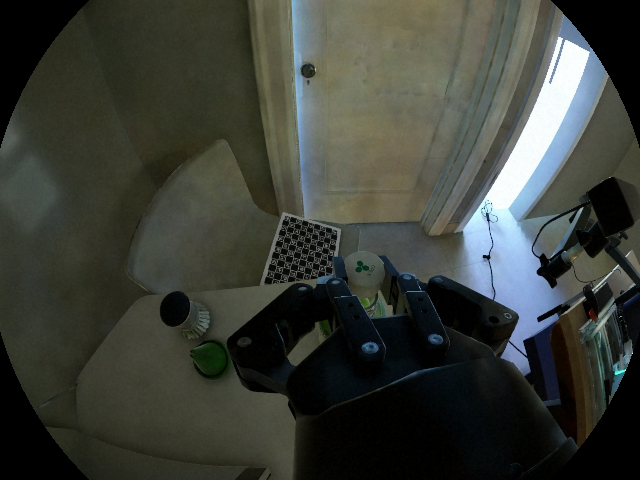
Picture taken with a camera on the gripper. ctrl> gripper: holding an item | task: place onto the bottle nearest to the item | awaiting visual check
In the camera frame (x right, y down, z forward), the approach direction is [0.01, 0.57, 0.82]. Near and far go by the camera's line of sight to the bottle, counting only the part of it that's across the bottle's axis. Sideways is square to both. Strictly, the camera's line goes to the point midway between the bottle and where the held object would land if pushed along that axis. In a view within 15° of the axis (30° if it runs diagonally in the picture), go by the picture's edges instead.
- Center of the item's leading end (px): (361, 280)
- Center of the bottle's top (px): (361, 294)
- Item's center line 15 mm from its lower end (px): (364, 269)
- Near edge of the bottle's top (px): (355, 309)
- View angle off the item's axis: 32°
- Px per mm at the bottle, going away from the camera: 1.2
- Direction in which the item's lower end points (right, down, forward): [0.02, 0.66, 0.75]
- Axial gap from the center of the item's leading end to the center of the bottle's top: 6.1 mm
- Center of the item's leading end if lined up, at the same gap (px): (363, 291)
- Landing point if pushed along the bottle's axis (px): (360, 284)
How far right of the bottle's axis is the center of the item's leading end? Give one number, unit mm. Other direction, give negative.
-4.2
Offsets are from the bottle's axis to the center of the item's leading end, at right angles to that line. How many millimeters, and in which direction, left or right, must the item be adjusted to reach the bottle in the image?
4.2 mm, right
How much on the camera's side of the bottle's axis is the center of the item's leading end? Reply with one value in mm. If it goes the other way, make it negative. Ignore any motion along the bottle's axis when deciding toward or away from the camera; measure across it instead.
-7.3
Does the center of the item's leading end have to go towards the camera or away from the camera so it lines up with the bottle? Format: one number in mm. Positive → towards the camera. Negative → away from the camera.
7.3
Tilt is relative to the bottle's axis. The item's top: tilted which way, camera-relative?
Away from the camera.
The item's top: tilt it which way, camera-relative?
Toward the camera.
